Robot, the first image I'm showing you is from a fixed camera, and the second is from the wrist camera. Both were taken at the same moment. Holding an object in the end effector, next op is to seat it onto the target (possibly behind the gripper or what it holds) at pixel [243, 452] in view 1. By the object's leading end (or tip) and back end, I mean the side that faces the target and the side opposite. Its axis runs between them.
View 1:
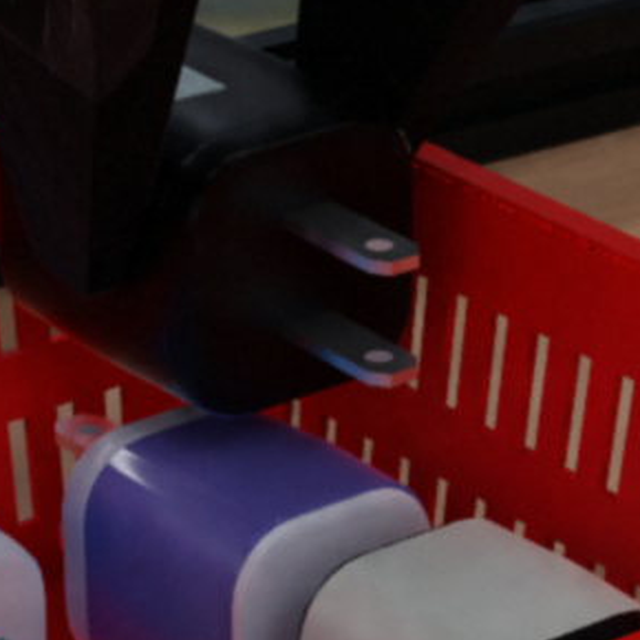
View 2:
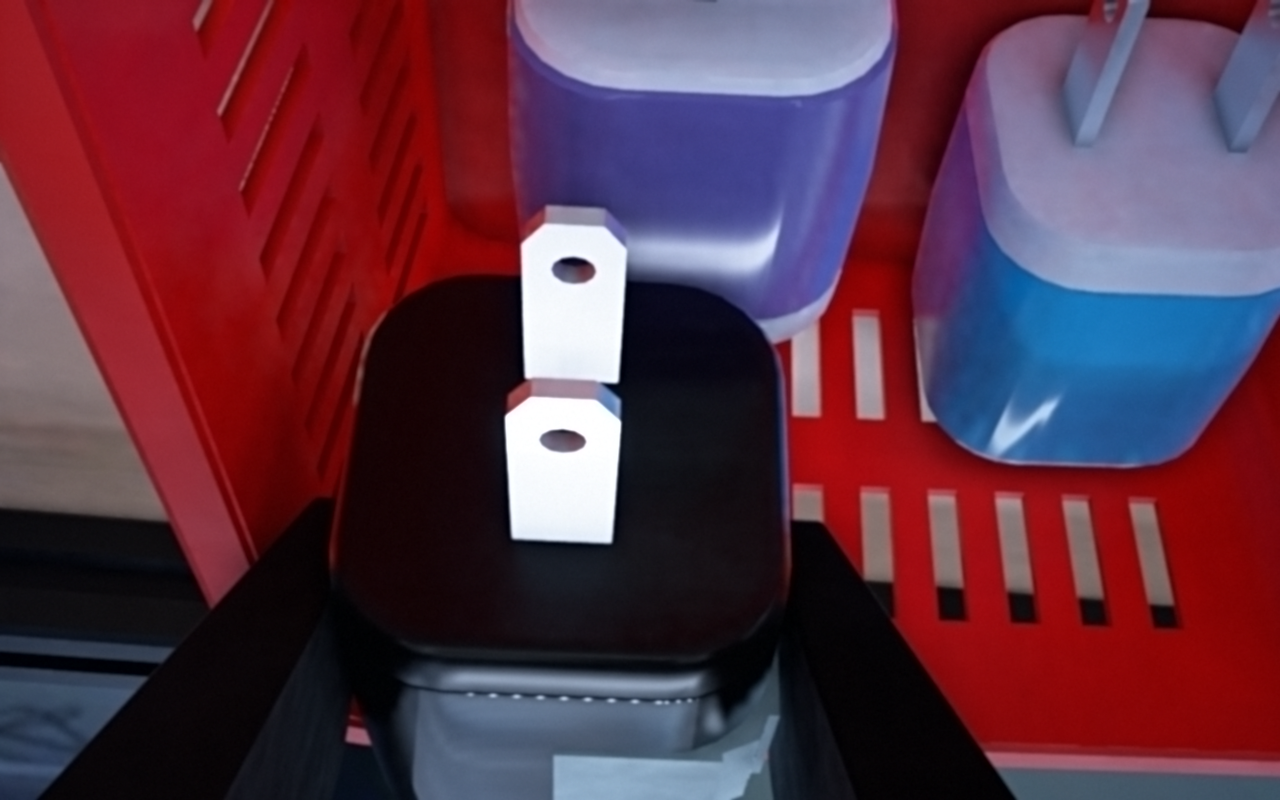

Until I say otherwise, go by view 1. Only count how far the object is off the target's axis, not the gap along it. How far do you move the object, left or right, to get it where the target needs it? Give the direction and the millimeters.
4 mm right
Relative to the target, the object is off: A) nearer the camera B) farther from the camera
B
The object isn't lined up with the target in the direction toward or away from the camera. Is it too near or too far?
Too far
